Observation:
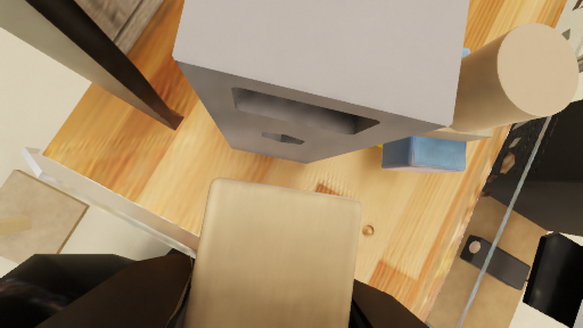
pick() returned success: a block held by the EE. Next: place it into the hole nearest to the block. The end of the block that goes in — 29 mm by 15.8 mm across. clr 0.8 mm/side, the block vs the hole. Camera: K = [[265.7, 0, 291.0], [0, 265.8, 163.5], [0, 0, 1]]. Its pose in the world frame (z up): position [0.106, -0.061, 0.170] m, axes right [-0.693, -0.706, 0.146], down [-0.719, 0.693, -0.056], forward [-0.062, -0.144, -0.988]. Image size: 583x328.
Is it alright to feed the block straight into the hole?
No. Tilt the block's tail end 3° away from the camera, pivoting on its leading end. Roll it 5° clockwise, as seen from its tail end. Shift the block 2 mm away from the camera. Then push it straight in.
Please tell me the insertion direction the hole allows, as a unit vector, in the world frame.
[0.57, -0.82, 0.00]
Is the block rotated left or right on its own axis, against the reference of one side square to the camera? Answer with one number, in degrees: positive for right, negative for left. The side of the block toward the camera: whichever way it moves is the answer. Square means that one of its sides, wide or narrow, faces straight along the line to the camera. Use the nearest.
3
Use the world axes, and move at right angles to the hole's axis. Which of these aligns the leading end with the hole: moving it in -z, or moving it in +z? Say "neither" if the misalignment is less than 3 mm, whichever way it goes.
neither
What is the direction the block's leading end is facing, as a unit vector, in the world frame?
[0.59, -0.81, -0.05]
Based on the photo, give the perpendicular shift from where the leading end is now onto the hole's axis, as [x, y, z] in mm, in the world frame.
[-0.4, -0.3, -1.9]
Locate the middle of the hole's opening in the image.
(301, 115)
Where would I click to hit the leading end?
(286, 188)
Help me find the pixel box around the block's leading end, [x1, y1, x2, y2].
[209, 174, 365, 199]
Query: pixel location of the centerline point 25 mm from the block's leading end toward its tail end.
(267, 313)
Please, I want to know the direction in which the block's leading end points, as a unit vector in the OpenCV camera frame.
[0.15, -0.98, 0.13]
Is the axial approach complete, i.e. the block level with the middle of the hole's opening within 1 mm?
no
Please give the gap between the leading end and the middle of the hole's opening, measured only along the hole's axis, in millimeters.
17 mm
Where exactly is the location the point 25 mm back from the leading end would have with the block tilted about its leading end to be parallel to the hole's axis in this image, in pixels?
(263, 309)
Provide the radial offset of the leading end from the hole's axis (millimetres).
2 mm
